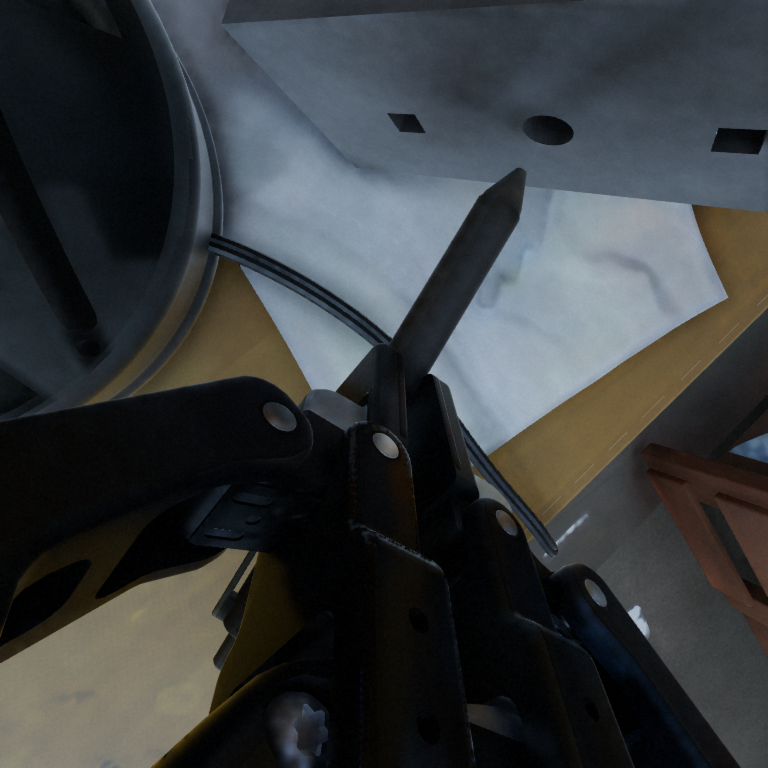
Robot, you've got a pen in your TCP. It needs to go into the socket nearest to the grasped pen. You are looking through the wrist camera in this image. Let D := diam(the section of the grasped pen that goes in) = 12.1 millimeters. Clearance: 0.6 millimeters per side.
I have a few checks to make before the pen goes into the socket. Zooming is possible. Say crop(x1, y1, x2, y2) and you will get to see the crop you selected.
crop(270, 10, 640, 380)
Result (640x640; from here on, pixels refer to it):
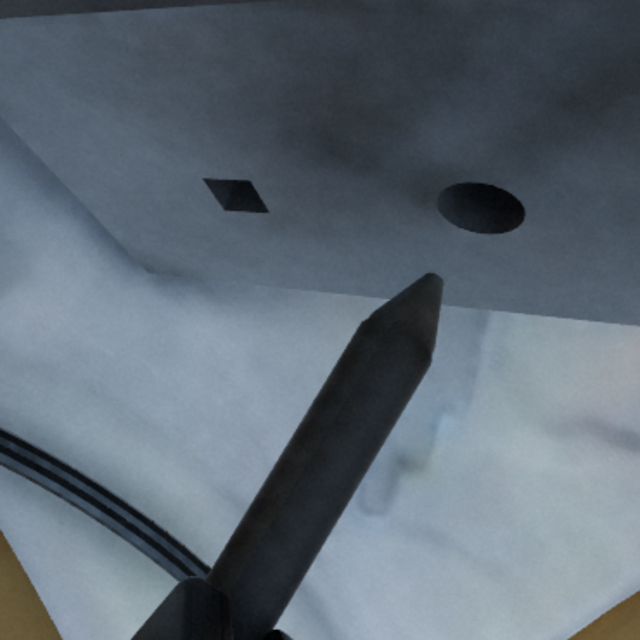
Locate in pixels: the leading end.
(435, 277)
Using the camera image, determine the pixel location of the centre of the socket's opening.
(480, 209)
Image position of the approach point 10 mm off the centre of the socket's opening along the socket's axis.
(458, 273)
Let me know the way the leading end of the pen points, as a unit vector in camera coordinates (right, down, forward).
[0.52, -0.85, 0.08]
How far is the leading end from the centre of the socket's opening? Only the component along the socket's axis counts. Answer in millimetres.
12 mm
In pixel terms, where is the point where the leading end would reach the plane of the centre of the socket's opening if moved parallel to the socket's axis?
(461, 198)
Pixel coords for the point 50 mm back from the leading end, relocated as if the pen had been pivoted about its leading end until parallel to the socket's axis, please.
(330, 595)
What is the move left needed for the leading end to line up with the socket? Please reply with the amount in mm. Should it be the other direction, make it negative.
-3
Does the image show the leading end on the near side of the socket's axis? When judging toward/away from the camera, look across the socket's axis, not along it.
yes
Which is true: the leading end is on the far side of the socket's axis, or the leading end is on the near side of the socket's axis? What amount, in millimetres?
near side, 2 mm
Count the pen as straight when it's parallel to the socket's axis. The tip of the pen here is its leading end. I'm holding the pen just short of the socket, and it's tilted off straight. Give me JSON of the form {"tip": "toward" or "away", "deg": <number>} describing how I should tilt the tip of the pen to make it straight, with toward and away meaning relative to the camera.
{"tip": "toward", "deg": 8.0}
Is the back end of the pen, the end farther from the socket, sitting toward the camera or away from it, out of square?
Toward the camera
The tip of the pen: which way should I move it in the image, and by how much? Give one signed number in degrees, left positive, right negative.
11.9°
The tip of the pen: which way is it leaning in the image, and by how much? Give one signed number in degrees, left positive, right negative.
-11.9°
